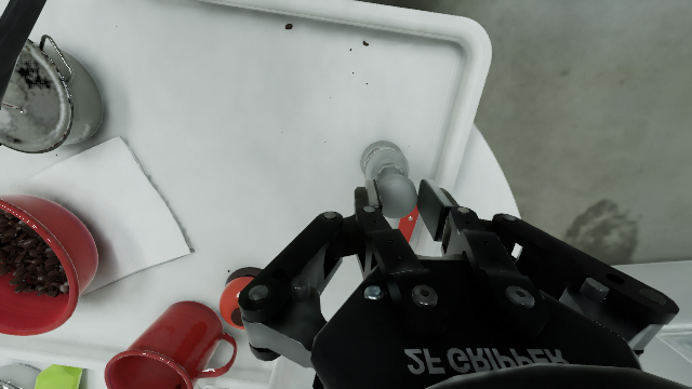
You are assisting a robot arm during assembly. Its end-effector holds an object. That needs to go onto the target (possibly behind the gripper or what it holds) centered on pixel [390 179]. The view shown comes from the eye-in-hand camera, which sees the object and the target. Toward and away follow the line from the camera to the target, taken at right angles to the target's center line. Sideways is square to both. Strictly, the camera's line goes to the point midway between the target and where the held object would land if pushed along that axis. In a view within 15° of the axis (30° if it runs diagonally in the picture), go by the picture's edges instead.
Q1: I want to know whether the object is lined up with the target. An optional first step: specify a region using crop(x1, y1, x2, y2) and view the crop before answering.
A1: crop(340, 140, 450, 250)
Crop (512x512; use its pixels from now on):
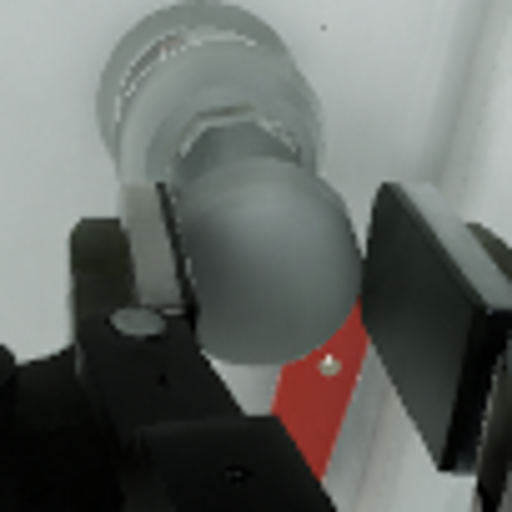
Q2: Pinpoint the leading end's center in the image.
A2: [252, 257]
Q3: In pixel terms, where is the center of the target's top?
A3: [236, 181]
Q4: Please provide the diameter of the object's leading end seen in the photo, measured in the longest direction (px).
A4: 209
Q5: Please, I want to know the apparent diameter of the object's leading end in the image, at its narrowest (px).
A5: 187
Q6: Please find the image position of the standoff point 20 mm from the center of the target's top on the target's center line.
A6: [252, 214]
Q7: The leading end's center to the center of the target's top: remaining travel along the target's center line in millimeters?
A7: Hard to tell at this size: probably 26 to 48 mm. A closer look would help.
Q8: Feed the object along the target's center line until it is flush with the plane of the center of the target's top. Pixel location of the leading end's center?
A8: [227, 200]
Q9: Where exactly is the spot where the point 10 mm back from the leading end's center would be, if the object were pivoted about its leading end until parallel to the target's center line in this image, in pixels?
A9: [263, 280]
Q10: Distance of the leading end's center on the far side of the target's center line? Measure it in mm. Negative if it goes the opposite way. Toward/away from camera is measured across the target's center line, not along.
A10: 2.4
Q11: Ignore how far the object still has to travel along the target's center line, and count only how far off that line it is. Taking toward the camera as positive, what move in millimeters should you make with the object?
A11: 2.4 mm
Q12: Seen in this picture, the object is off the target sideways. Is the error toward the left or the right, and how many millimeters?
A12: Toward the left, 2.6 mm
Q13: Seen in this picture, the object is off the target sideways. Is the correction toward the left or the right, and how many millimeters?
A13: Toward the right, 2.6 mm
